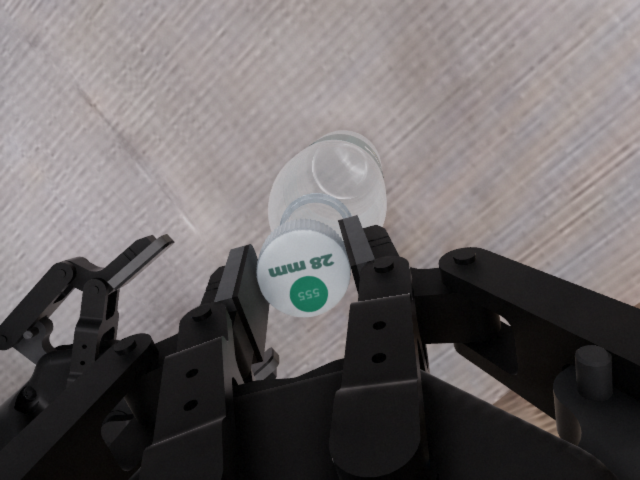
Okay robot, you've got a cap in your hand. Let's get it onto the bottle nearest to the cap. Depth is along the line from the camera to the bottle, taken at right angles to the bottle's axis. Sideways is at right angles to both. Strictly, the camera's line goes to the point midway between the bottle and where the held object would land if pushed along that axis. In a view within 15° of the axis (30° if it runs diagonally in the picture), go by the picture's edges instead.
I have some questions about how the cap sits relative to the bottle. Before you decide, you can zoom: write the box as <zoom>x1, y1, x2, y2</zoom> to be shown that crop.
<zoom>230, 170, 370, 310</zoom>
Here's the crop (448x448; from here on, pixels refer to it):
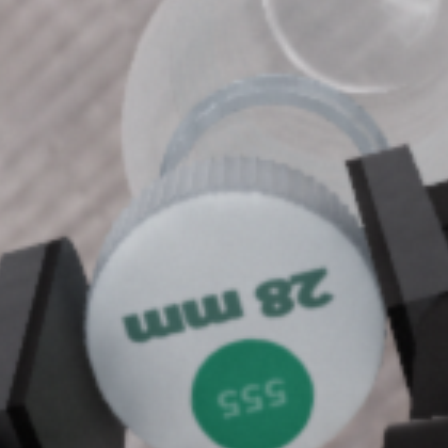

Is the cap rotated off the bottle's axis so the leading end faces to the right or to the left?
left

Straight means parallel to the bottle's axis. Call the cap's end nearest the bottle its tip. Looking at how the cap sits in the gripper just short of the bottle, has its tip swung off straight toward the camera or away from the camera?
Its tip has swung 3° away from the camera.

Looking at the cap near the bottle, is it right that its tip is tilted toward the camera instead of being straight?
No

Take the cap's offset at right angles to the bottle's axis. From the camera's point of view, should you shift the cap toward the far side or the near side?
The near side

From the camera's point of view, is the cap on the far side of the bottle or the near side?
The far side

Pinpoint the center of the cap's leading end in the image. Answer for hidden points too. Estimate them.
(237, 294)

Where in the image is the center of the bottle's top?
(264, 230)

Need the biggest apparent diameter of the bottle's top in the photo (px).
217

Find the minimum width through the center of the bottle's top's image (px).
205

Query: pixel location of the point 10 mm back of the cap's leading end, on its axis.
(235, 323)

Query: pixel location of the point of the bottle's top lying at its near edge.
(310, 134)

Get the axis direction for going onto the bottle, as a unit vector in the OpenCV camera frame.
[0.11, -0.25, 0.96]

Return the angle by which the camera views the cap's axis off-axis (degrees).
17

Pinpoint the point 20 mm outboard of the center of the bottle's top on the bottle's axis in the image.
(241, 276)

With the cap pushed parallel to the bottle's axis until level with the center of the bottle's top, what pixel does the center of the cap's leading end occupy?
(261, 244)

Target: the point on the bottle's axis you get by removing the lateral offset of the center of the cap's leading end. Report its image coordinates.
(240, 278)
